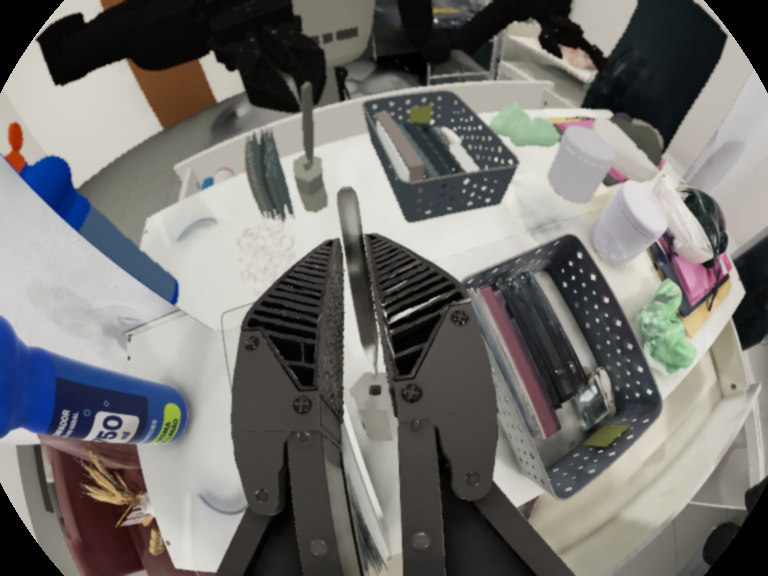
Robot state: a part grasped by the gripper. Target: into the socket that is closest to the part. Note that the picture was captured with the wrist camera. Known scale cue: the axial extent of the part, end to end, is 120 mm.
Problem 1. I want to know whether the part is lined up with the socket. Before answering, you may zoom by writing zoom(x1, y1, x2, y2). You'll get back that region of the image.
zoom(330, 330, 430, 430)
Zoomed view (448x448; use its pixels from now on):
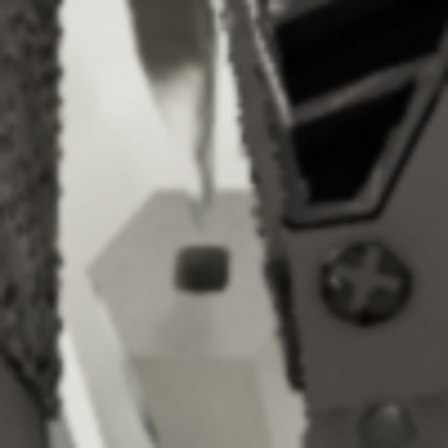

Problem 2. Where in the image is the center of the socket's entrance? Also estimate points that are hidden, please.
(201, 269)

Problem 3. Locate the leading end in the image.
(206, 216)

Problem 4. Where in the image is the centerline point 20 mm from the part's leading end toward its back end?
(191, 128)

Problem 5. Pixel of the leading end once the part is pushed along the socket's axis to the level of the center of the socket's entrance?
(214, 253)

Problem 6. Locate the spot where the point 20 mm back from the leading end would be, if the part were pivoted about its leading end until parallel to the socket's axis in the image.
(187, 125)

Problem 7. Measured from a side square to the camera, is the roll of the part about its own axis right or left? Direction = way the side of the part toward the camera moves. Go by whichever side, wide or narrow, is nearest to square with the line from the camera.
left

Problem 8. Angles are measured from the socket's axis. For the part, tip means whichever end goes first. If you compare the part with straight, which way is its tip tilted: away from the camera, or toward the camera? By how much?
Away from the camera, 2 degrees

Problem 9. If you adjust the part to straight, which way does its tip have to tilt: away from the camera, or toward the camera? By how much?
Toward the camera, 2 degrees

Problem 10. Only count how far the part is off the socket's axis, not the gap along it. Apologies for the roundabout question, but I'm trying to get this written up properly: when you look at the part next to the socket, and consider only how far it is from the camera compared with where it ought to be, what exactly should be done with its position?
Move it closer to the camera
